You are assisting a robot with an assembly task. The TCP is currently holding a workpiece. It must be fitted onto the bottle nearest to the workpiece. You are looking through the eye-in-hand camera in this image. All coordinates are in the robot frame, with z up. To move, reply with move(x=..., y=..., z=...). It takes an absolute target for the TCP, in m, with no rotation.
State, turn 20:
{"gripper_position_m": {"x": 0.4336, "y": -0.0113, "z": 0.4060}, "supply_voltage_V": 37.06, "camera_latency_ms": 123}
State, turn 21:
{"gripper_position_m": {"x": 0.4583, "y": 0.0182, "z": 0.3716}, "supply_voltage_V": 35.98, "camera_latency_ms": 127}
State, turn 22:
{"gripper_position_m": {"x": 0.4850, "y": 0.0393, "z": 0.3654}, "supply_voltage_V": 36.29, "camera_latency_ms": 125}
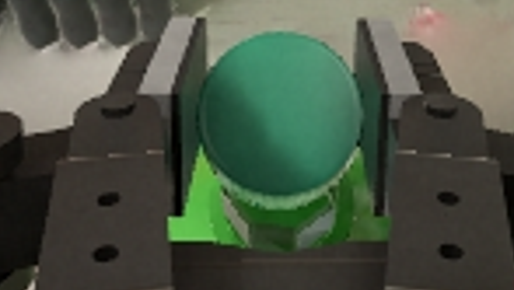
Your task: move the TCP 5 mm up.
move(x=0.4850, y=0.0393, z=0.3704)
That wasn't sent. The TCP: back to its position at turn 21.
move(x=0.4583, y=0.0182, z=0.3716)
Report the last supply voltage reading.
36.29 V
